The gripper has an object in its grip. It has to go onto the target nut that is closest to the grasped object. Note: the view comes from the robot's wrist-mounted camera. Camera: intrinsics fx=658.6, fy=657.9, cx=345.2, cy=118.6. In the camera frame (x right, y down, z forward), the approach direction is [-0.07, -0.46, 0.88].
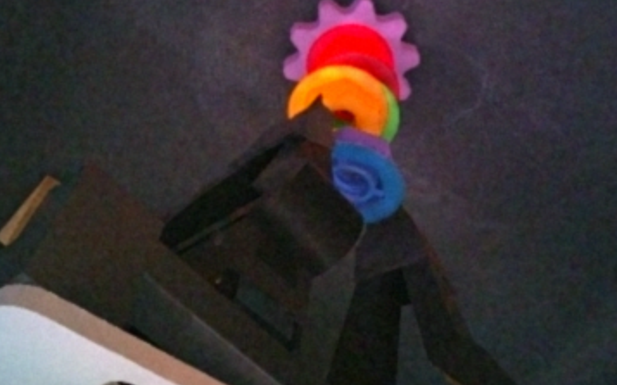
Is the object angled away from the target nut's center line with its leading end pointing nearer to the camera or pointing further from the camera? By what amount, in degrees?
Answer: Nearer, 10 degrees
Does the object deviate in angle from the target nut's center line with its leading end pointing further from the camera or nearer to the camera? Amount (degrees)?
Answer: Nearer, 10 degrees
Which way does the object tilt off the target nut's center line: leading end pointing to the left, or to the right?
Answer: Right
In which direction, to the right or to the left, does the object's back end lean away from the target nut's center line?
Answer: Left
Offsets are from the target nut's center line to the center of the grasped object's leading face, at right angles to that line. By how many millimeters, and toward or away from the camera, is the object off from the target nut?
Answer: 6 mm away from the camera.
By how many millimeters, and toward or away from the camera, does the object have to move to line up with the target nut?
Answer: 6 mm toward the camera.
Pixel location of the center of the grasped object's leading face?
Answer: (355,158)
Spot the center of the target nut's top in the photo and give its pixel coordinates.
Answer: (340,128)
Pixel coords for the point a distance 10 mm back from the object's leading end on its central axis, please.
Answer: (349,179)
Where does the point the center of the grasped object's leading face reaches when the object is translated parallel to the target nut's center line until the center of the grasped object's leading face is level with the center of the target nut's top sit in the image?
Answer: (352,143)
